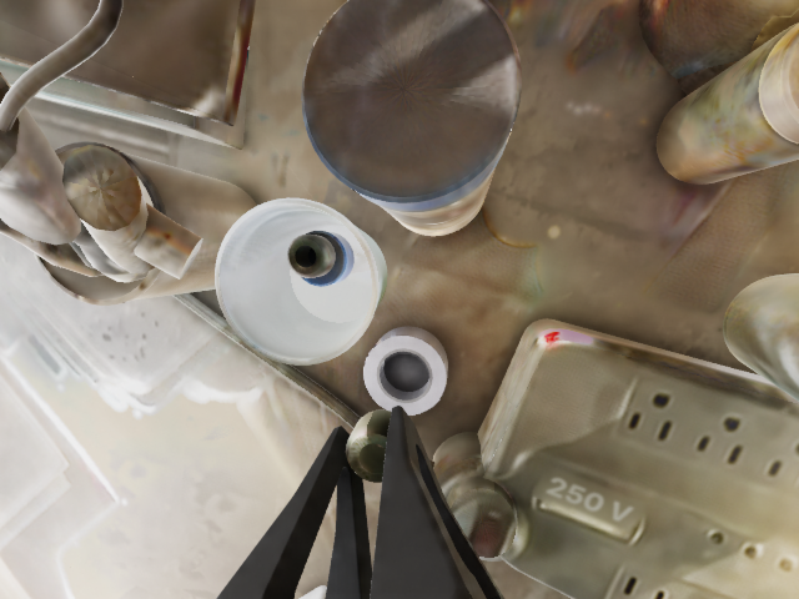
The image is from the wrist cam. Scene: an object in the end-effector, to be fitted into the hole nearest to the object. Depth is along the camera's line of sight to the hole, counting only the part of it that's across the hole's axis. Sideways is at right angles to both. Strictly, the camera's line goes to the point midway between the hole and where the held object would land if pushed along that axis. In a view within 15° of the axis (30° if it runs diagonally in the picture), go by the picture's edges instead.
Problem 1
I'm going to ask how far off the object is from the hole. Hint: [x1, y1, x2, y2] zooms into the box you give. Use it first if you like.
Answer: [250, 310, 430, 490]
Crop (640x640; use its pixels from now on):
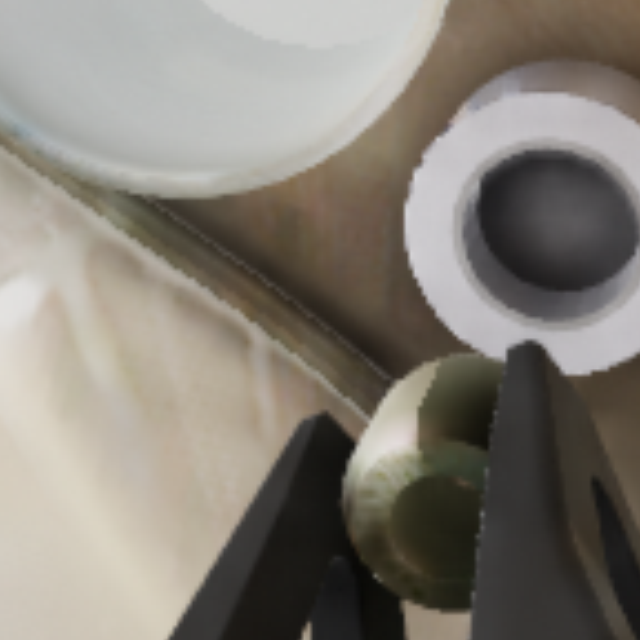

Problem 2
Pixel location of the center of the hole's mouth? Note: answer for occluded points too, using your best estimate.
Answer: (550, 235)

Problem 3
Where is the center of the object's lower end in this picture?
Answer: (475, 441)

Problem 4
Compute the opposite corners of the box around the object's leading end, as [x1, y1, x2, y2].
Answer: [381, 350, 572, 530]

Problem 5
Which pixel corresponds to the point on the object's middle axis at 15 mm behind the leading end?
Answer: (449, 515)

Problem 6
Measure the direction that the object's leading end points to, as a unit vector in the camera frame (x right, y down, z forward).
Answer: [0.14, -0.15, 0.98]

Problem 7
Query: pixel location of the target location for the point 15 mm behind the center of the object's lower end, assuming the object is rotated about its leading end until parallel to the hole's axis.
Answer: (447, 514)

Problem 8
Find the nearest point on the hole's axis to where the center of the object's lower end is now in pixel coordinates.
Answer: (514, 324)

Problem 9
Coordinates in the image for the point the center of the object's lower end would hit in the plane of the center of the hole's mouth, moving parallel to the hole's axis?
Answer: (517, 335)

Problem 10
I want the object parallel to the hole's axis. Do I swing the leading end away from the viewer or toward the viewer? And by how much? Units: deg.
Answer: 0°

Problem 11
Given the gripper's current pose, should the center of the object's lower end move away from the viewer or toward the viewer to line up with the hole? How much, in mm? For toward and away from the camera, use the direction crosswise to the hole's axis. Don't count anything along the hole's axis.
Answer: toward, 15.7 mm
